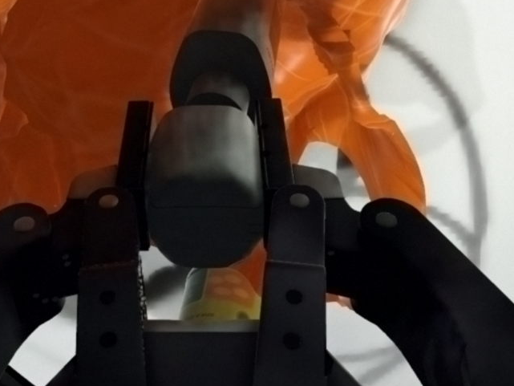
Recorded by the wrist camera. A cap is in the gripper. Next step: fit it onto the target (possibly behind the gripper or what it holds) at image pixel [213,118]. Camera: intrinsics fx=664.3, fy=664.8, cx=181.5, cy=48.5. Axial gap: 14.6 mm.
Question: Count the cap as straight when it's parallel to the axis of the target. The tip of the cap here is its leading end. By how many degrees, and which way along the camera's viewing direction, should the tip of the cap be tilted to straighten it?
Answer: 12° away from the camera
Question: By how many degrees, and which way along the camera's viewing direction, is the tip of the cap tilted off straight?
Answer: 12° toward the camera
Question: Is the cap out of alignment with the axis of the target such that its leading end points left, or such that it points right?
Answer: Left
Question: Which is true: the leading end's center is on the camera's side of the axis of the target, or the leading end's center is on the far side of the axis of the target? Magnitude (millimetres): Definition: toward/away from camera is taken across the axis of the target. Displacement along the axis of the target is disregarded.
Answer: Far side, 3 mm
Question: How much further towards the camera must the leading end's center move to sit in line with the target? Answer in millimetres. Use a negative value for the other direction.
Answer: 3
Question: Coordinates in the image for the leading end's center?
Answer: (205, 158)
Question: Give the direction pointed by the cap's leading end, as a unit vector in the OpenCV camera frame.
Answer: [0.02, -0.71, 0.70]
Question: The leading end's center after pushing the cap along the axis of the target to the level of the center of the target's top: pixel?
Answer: (214, 125)
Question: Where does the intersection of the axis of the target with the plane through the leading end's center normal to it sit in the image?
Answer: (204, 150)
